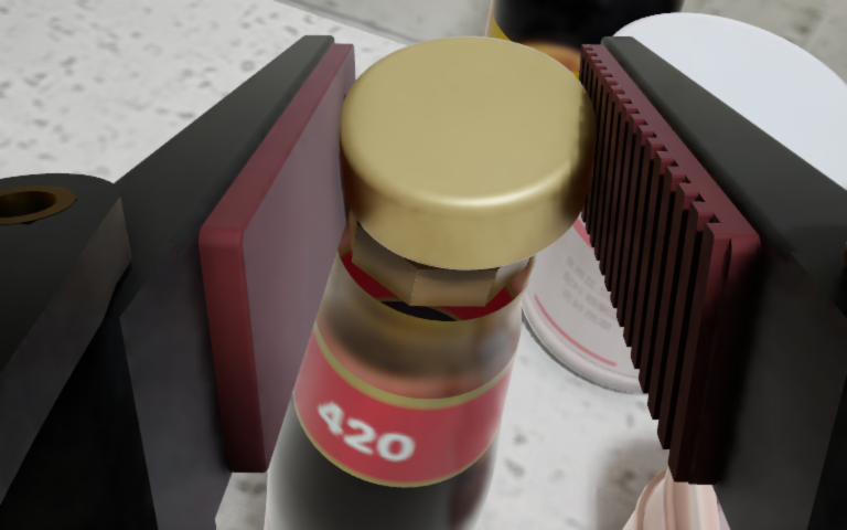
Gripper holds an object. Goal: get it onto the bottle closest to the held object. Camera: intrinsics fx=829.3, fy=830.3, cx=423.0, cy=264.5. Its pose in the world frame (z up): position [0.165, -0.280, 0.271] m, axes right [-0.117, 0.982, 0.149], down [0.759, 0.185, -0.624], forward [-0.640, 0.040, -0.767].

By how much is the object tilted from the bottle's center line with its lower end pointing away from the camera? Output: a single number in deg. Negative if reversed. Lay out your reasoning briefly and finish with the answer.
Lower end at (465, 176)
10 mm back along its center line: (466, 121)
If it were straight, that would be at (480, 122)
The difference has a component of 2.0 px nearer to the camera
At about 5.04 px/mm, that's 2.0 / 5.04 = 0.4 mm
Its upper end leans asin(0.4 / 10) = 2° that way, so its lower end points further from the camera
So: 2
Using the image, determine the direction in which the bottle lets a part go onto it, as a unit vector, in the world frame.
[0.00, 0.00, -1.00]
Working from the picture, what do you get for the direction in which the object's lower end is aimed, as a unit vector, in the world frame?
[-0.03, 0.17, -0.99]
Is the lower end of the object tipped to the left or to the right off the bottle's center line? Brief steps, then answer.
Lower end at (465, 176)
10 mm back along its center line: (466, 121)
If it were straight, that would be at (480, 122)
The difference has a component of 12.9 px to the left
At about 7.74 px/mm, that's 12.9 / 7.74 = 1.7 mm
Its upper end leans asin(1.7 / 10) = 10° that way, so its lower end points to the right
So: right
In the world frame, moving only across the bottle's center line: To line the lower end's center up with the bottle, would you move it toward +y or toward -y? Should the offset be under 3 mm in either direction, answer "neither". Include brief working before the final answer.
Move to the right ≈ -1.8 mm, along [0.08, 1.00, 0.00]
Move further from the camera ≈ -0.1 mm, along [-1.00, 0.08, 0.00]
y: -1.8 × 1.0 + -0.1 × 0.08 = -1.8 mm
So: neither
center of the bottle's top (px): (446, 197)
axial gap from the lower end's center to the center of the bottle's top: 4.8 mm
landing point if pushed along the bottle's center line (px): (459, 200)
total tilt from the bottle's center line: 10 deg
